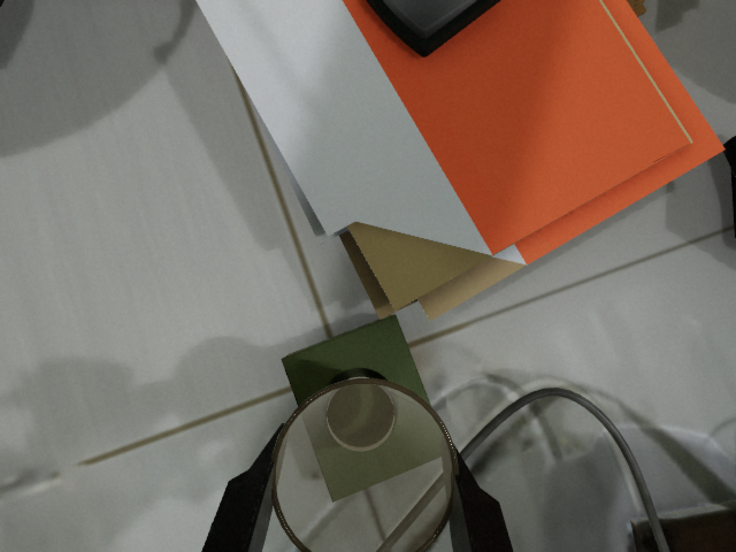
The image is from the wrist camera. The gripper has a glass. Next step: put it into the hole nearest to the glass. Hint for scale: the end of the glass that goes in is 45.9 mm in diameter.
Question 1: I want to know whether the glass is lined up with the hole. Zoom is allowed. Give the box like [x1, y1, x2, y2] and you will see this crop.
[270, 320, 460, 510]
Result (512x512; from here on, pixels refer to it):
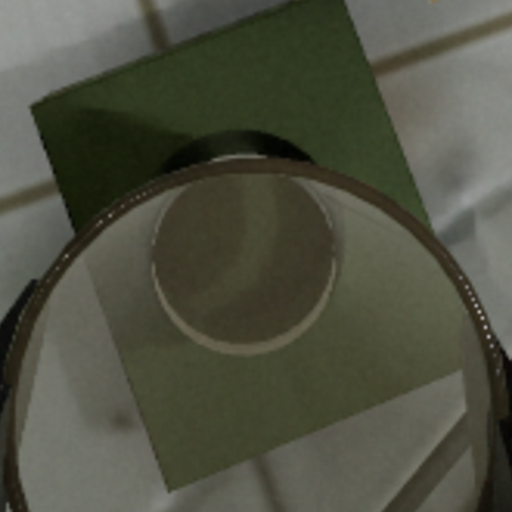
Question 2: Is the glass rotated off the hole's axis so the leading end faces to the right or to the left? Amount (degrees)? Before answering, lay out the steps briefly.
Leading end at (243,249)
50 mm back along its center line: (248,319)
If it were straight, that would be at (251,319)
The difference has a component of 2.8 px to the left
At about 5.92 px/mm, that's 2.8 / 5.92 = 0.5 mm
Its tail end leans asin(0.5 / 50) = 1° that way, so its leading end points to the right
So: 1 degree right
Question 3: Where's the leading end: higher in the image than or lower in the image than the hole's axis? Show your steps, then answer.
Leading end at (243,249), hole at (239,238)
Gap along the axis ≈ 6.2 mm
Pushed straight in, it lands at (243,243)
Its miss has a component of 4.8 px toward the bottom of the picture
Scale that way ≈ 4.67 px/mm
Offset = 4.8 / 4.67 = 1.0 mm
So: Lower
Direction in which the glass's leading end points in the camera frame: [-0.03, 0.10, 0.99]
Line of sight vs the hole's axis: 12 degrees
